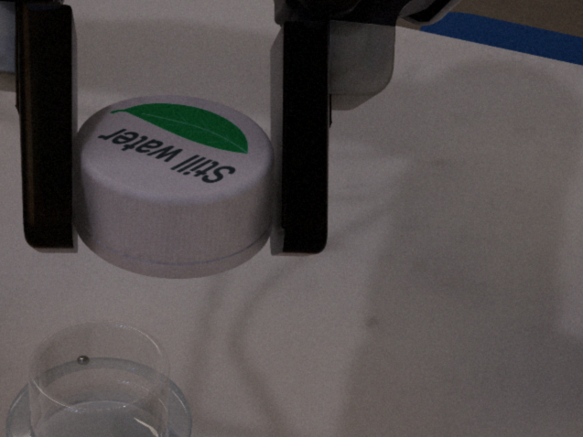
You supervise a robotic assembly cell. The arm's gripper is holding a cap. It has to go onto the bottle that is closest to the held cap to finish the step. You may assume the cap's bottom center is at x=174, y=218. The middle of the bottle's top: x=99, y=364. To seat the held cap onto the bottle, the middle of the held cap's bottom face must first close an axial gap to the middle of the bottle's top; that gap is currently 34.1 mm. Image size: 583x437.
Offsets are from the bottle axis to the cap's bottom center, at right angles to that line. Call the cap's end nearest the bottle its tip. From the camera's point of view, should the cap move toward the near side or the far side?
Toward the near side.
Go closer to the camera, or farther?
Closer.
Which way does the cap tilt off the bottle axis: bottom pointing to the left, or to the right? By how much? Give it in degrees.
Right, 0.8°
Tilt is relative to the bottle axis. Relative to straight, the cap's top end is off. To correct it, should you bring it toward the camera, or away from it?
toward
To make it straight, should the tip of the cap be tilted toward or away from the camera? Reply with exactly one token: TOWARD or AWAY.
AWAY
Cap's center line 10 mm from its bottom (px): x=175, y=170
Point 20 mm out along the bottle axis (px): x=98, y=283
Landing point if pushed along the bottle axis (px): x=169, y=360
